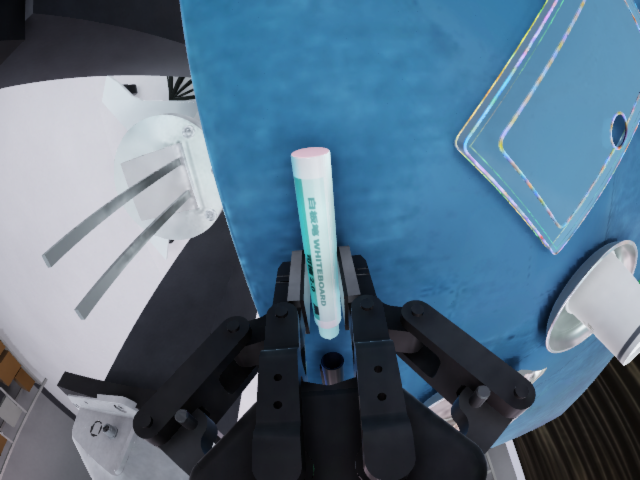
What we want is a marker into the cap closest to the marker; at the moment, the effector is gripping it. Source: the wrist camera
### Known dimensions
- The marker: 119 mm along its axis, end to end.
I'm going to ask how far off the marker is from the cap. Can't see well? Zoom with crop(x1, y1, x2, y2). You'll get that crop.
crop(270, 300, 380, 410)
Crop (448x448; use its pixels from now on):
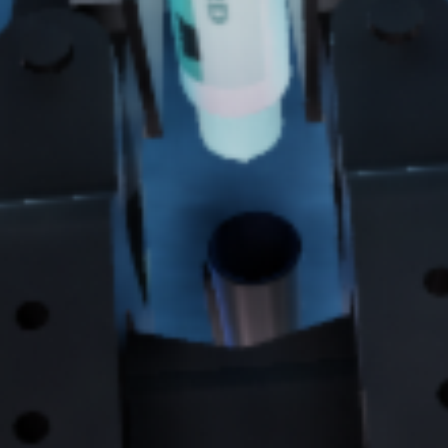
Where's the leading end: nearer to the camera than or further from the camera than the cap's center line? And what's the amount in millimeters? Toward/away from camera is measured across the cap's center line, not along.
Further, 2 mm
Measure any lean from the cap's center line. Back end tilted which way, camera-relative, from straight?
Toward the camera.
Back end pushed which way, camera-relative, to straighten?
Away from the camera.
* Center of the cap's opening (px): [254, 247]
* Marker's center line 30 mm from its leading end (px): [230, 30]
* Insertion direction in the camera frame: [0.09, 0.86, 0.49]
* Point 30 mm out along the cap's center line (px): [241, 136]
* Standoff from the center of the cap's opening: 23 mm
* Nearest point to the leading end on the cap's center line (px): [245, 164]
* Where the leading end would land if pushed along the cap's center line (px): [253, 239]
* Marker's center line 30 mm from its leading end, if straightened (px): [229, 22]
